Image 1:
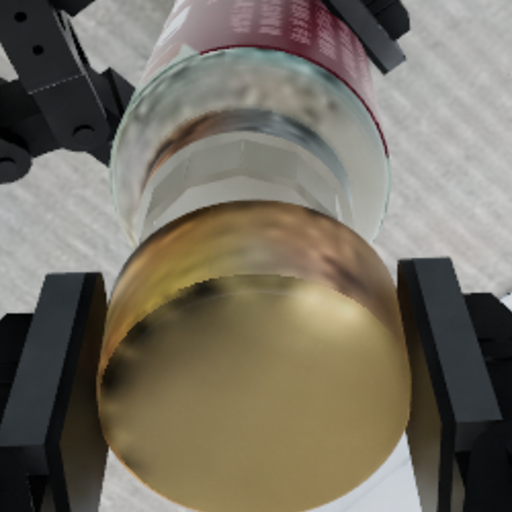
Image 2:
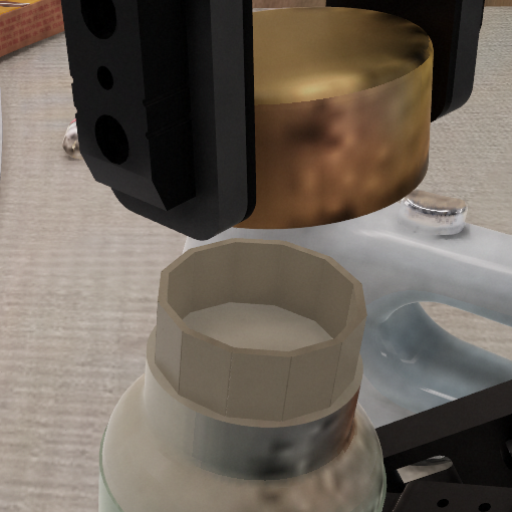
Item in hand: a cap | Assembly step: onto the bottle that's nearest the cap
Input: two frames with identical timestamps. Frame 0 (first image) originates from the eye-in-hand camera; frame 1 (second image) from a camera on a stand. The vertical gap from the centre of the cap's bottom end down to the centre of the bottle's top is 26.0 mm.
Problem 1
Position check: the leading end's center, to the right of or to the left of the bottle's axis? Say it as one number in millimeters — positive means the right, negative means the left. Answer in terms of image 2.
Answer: +0.9
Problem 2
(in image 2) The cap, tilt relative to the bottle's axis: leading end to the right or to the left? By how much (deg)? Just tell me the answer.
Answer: 7° right
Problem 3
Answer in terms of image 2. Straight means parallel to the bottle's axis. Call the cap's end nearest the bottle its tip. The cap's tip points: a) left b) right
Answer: b
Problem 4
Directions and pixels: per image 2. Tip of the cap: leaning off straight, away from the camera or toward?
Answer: Toward
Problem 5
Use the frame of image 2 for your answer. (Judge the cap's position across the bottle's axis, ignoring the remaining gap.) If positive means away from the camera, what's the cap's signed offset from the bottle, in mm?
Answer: -4.6 mm
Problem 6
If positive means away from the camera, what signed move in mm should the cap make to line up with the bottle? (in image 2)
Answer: +4.6 mm
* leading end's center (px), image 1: x=255, y=324
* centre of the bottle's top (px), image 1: x=242, y=268
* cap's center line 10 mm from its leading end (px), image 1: x=256, y=368
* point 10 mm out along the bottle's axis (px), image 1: x=239, y=296
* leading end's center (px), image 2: x=281, y=168
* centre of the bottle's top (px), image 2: x=261, y=292
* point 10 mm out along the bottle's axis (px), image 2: x=266, y=242
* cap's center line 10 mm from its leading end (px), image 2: x=280, y=104
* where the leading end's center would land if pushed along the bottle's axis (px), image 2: x=264, y=308
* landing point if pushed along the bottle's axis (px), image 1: x=259, y=247
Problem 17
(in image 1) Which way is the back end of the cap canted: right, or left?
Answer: It's canted right.
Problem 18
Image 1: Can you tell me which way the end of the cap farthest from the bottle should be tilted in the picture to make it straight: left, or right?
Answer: Left
